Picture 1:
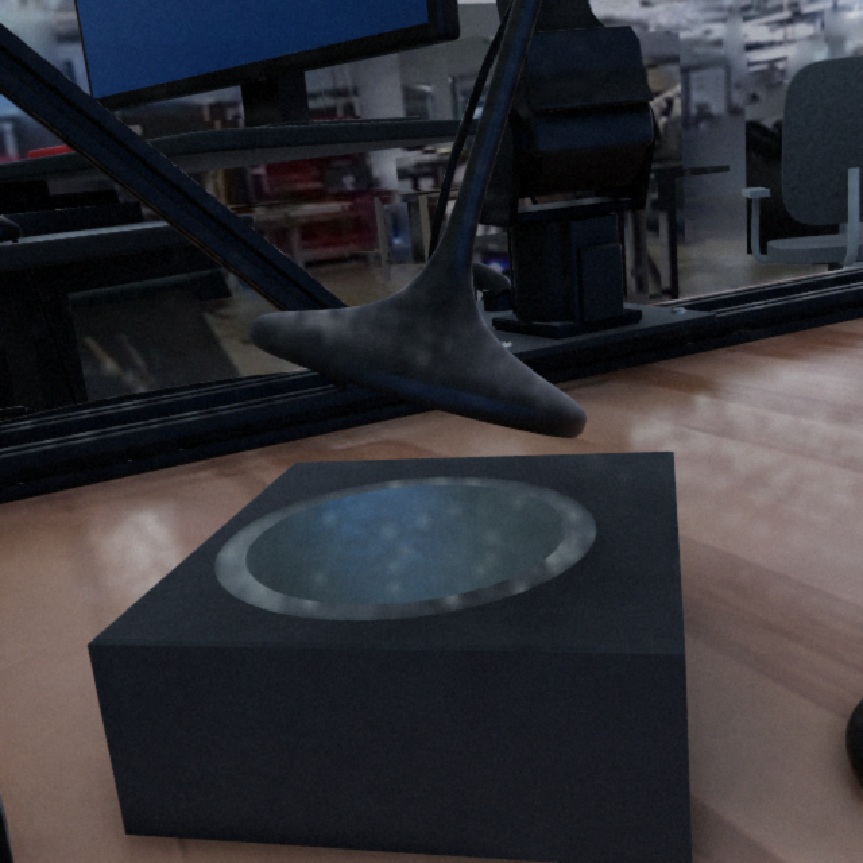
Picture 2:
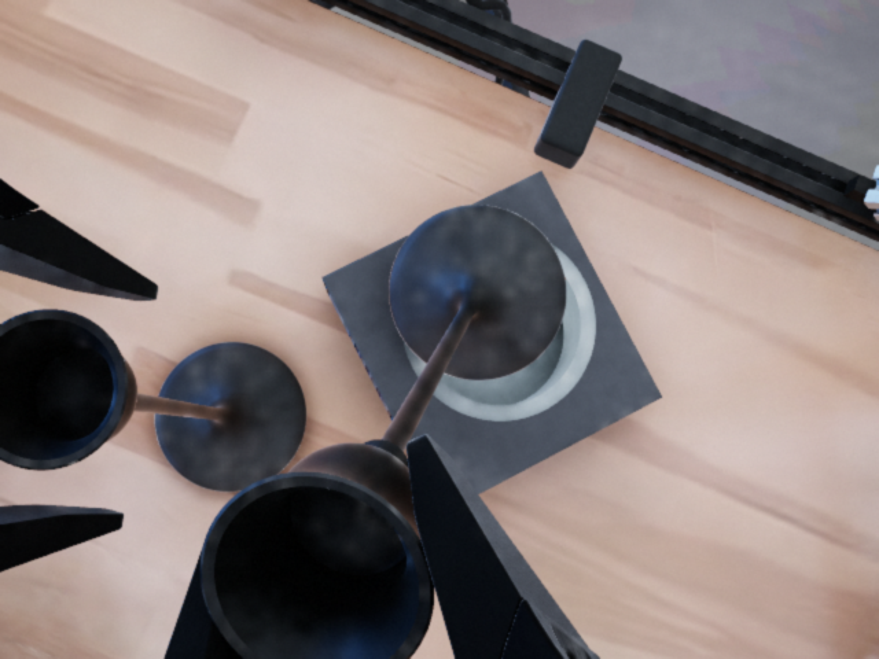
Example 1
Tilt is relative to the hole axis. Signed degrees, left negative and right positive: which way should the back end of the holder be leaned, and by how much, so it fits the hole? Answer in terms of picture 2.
+12°

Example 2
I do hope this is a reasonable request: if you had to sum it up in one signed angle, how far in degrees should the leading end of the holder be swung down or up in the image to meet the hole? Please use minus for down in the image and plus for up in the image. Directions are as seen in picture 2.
-20°

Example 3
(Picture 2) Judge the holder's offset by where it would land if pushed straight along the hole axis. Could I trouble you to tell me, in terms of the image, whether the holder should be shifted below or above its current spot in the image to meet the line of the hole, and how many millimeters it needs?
Below, 7 mm

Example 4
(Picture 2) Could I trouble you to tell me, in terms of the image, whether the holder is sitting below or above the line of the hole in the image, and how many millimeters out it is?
Above, 7 mm

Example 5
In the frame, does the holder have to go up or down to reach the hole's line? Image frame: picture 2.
It has to go down in the frame.

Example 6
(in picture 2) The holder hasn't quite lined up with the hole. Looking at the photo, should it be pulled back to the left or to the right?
It should be pulled back to the right.

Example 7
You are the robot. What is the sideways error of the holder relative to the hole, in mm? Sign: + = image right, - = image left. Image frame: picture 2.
-14 mm

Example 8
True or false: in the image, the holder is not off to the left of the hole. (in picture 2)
False
